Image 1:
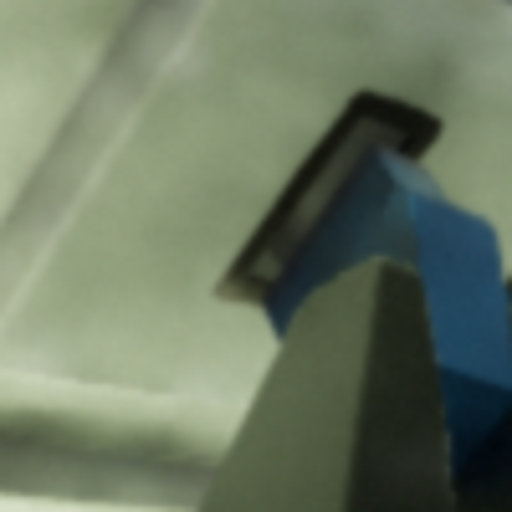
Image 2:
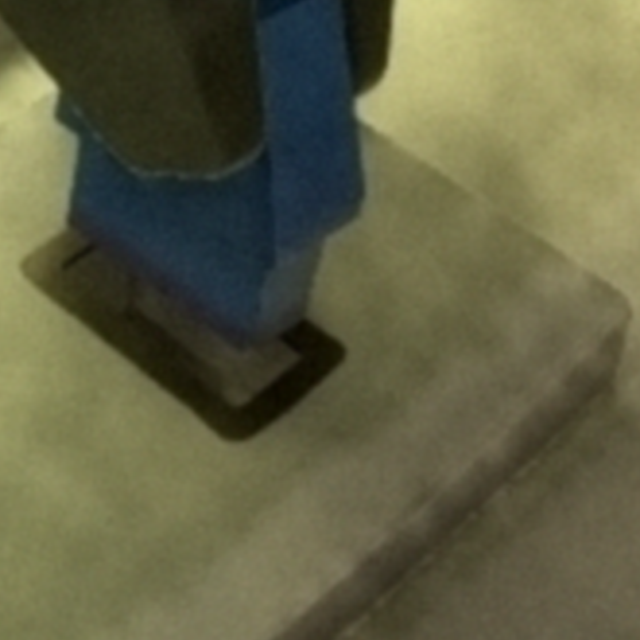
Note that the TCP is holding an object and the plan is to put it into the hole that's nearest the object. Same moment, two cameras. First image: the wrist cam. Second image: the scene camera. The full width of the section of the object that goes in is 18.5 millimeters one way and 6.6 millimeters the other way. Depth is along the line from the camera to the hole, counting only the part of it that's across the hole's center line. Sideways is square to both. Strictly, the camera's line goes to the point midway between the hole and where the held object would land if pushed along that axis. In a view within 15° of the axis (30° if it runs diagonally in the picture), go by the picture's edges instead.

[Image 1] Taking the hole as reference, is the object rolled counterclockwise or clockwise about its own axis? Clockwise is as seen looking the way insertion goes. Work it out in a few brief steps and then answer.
Across its leading end, its midline runs from [289, 311] to [398, 153]
Matched to the hole, that would run from [286, 310] to [401, 155]
So it's rolled about 2° counterclockwise
Answer: Counterclockwise
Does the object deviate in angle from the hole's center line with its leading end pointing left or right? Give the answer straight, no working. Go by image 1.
Right
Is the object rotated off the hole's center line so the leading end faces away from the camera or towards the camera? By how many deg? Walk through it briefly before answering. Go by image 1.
Leading end at [342, 234]
10 mm back along its center line: [377, 300]
If it were straight, that would be at [396, 306]
The difference has a component of 14.1 px towards the camera
At about 6.83 px/mm, that's 14.1 / 6.83 = 2.1 mm
Its back end leans asin(2.1 / 10) = 12° that way, so its leading end points away from the camera
Answer: 12° away
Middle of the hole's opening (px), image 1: [329, 207]
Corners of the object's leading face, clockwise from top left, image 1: [369, 140], [427, 166], [317, 320], [260, 301]
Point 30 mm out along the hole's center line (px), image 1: [503, 438]
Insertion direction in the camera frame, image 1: [-0.52, -0.63, 0.58]
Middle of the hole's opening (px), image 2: [180, 309]
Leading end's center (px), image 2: [183, 270]
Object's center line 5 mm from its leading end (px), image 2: [194, 217]
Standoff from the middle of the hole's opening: 3.8 mm
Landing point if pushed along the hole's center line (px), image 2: [183, 303]
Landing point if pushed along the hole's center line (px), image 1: [323, 208]
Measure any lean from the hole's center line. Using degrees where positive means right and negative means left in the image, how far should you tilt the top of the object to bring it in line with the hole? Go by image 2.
-9°
